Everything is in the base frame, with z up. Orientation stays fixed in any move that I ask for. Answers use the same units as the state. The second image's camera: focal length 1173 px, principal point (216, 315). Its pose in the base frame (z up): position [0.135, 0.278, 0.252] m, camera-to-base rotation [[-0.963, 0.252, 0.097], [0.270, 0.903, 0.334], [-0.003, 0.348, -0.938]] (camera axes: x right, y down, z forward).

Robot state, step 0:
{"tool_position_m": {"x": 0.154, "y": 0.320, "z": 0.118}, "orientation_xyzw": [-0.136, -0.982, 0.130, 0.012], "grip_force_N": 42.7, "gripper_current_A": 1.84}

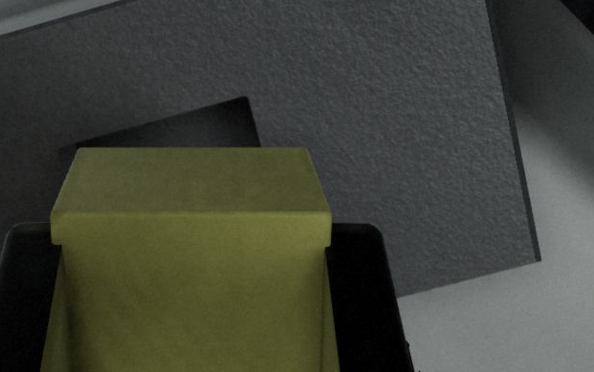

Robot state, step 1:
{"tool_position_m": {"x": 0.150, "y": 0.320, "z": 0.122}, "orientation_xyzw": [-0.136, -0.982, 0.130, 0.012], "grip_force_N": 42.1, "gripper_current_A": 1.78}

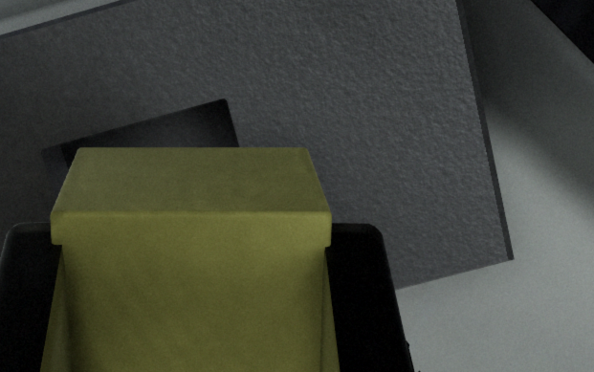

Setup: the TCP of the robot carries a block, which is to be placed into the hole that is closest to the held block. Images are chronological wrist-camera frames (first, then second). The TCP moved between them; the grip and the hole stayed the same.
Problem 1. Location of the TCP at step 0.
{"x": 0.154, "y": 0.320, "z": 0.118}
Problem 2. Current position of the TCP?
{"x": 0.150, "y": 0.320, "z": 0.122}
